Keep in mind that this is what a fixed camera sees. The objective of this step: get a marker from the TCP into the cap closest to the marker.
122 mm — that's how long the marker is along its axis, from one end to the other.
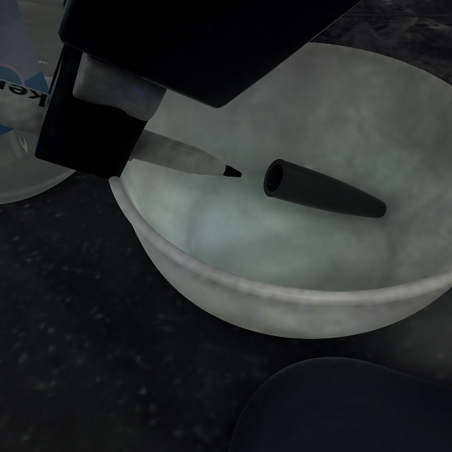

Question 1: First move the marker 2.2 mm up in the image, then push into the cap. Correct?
Yes. It's already straight, so go ahead.
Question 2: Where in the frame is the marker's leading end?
(241, 175)
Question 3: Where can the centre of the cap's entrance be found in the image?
(274, 177)
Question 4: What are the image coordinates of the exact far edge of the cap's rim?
(267, 175)
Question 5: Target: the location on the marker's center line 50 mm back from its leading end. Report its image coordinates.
(79, 125)
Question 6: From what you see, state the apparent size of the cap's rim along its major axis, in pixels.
29 px
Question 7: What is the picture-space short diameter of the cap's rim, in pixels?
15 px
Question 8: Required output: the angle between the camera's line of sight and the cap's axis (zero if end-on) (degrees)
59°
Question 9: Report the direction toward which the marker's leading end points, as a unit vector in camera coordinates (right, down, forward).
[0.88, 0.21, 0.43]
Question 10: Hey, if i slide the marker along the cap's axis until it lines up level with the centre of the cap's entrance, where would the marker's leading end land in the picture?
(273, 184)
